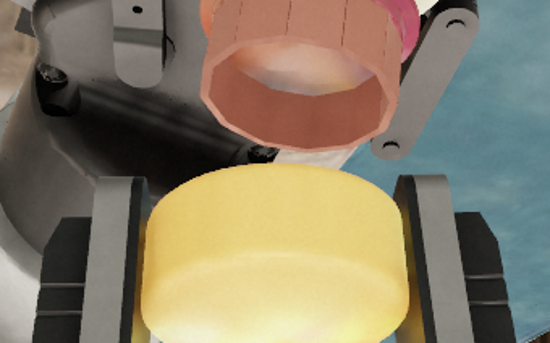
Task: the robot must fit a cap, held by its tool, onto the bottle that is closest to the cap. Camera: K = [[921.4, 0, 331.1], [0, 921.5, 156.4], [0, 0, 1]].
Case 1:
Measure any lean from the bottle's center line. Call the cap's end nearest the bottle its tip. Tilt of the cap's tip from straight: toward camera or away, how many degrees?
Away, 2.3°
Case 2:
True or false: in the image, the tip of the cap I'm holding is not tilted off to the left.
False
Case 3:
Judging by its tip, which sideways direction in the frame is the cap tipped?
Left
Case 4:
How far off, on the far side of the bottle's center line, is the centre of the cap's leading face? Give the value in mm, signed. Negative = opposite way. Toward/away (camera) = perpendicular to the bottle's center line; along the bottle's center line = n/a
-0.4
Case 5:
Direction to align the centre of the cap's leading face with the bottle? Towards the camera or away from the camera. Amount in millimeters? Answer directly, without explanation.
0.4 mm away
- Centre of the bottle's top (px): (297, 101)
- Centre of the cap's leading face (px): (277, 221)
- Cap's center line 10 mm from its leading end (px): (278, 281)
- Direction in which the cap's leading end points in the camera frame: [-0.06, -0.84, 0.55]
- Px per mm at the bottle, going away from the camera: 3.4
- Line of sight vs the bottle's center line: 55.1°
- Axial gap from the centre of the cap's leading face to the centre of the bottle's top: 23.1 mm
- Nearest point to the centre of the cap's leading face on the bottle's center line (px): (278, 223)
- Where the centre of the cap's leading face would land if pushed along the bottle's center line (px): (296, 99)
